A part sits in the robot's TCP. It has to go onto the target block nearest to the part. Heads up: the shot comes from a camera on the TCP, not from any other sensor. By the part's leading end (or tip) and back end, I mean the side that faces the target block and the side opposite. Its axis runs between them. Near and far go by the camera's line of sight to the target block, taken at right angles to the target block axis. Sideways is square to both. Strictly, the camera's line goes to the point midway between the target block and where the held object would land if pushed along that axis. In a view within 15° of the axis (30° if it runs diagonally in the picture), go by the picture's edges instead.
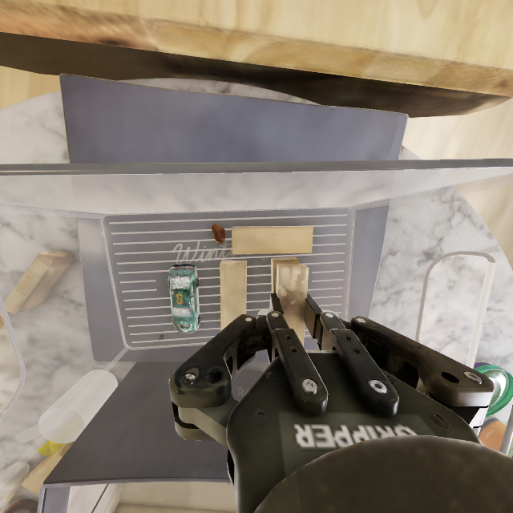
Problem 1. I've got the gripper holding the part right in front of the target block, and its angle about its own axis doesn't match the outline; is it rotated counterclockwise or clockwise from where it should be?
It's rotated 4° clockwise from where it should be.
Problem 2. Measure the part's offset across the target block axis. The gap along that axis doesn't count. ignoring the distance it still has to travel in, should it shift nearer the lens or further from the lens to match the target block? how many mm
nearer the lens, 2.4 mm
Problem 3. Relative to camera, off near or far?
Far
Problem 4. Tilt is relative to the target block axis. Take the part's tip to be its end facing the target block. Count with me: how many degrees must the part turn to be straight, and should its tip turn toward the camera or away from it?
4 degrees, toward the camera.
